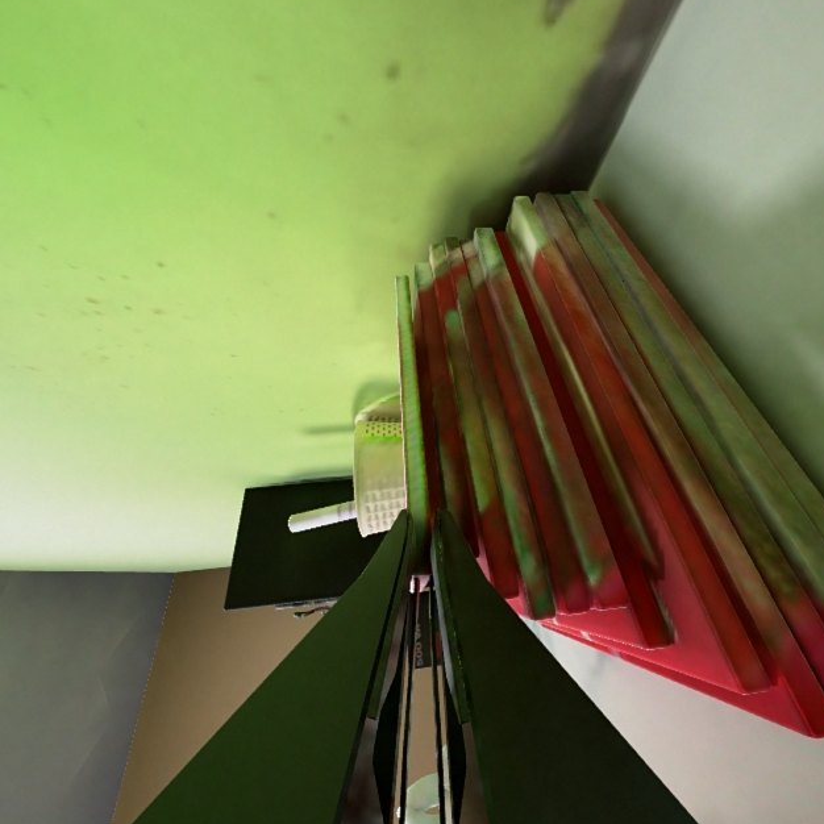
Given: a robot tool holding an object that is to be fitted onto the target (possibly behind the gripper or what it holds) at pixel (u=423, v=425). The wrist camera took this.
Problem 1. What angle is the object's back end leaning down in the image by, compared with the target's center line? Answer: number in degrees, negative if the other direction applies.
-1

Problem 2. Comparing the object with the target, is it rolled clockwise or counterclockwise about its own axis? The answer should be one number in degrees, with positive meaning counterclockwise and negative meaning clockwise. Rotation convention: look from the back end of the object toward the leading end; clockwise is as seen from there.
6

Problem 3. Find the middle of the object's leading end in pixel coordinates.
[415, 438]

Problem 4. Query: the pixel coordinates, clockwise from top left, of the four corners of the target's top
[414, 261], [453, 561], [430, 565], [411, 375]

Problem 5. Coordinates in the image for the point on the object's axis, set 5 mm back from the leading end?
[406, 439]

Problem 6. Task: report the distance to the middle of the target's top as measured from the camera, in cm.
17.5 cm

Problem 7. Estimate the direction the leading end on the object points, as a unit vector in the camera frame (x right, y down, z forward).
[1.00, -0.05, 0.07]

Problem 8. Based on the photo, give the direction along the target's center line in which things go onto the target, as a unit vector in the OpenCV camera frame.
[0.99, -0.07, 0.08]

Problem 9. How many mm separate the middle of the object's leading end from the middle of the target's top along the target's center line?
5.2 mm

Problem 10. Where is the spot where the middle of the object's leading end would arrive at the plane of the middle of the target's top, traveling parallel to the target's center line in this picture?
[425, 437]
